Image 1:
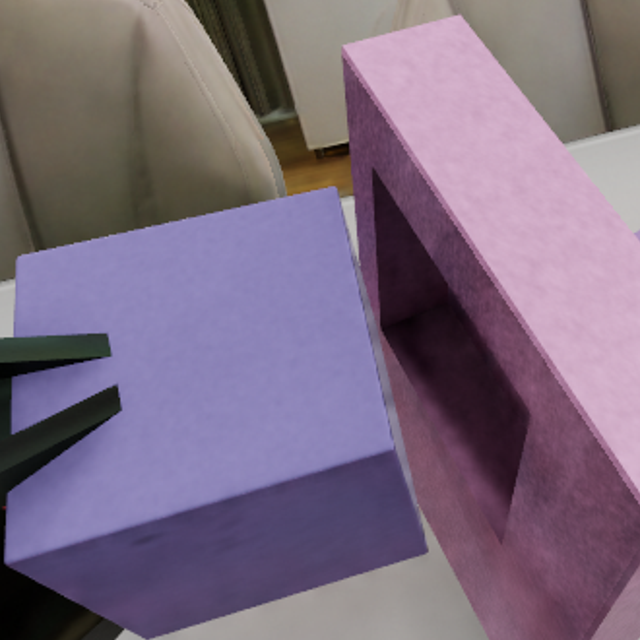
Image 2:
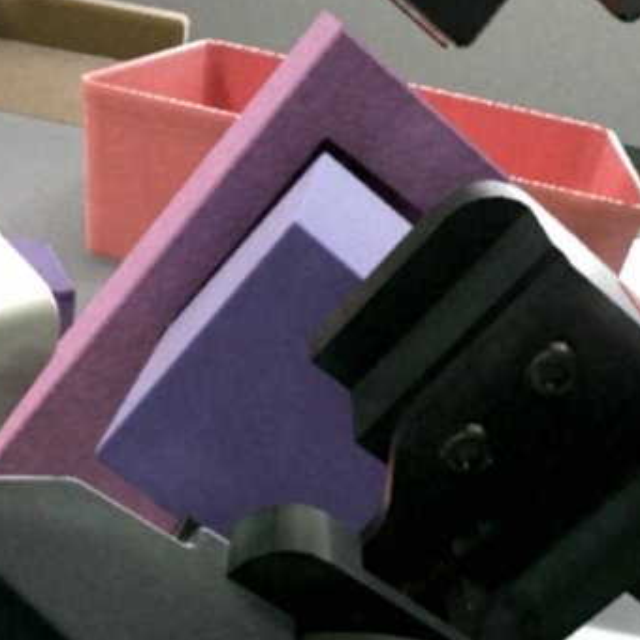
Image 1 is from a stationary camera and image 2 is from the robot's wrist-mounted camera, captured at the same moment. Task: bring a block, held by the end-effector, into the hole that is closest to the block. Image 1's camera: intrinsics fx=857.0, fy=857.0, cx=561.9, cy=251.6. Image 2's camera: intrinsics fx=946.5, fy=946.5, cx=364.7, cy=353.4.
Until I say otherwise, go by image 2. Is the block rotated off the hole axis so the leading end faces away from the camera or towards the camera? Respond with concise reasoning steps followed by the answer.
Leading end at (341, 326)
50 mm back along its center line: (319, 420)
If it were straight, that would be at (386, 435)
The difference has a component of 34.6 px towards the camera
At about 4.47 px/mm, that's 34.6 / 4.47 = 7.7 mm
Its tail end leans asin(7.7 / 50) = 9° that way, so its leading end points away from the camera
So: away
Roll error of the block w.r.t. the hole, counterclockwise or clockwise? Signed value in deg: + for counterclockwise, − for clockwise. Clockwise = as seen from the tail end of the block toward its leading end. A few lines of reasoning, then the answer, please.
Across its leading end, its midline runs from (243, 243) to (433, 404)
Matched to the hole, that would run from (243, 244) to (434, 404)
So it's rolled about 0°
So: 0
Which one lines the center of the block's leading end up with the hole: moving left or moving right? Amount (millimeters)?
1.6 mm right
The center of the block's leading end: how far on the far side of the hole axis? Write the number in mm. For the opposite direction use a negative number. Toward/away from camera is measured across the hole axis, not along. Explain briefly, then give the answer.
Image 2: leading end at (341, 326), hole at (342, 312)
Image 1: leading end at (384, 375), hole at (440, 363)
Let g be the gap along the axis, d the offset away from image 2's camera, and s the offset to the right in image 2
s ≈ -1.6 mm
In image 2 it looks 2.9 mm out along the axis: 0.44 g + 0.9 d + 0.01 s = 2.9
In image 1 it looks 11.5 mm out along the axis: 0.97 g + 0.01 d - 0.24 s = 11.5
Solving: g = 11.5 mm, d = -2.4 mm
So: -2.4
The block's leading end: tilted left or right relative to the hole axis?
right
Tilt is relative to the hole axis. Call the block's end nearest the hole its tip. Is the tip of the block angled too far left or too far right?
Too far right
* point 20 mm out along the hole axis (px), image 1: (351, 402)
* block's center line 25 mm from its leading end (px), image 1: (263, 407)
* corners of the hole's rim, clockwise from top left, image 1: (370, 159), (532, 416), (501, 545), (380, 329)
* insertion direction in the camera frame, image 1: [0.84, -0.35, 0.41]
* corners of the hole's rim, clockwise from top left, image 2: (328, 129), (518, 288), (353, 465), (156, 338)
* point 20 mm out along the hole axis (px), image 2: (357, 347)
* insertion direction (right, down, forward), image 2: [-0.19, -0.44, 0.88]
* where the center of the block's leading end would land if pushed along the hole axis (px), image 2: (333, 307)
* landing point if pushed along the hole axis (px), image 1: (433, 353)
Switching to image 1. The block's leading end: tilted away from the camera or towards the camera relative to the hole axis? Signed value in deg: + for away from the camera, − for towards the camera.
-12
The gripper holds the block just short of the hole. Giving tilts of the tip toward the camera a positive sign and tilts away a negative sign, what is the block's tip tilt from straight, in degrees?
+12°
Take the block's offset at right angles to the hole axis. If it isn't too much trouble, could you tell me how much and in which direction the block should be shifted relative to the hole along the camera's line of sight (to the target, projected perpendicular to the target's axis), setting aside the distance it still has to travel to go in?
1.6 mm toward the camera
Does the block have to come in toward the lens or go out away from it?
in
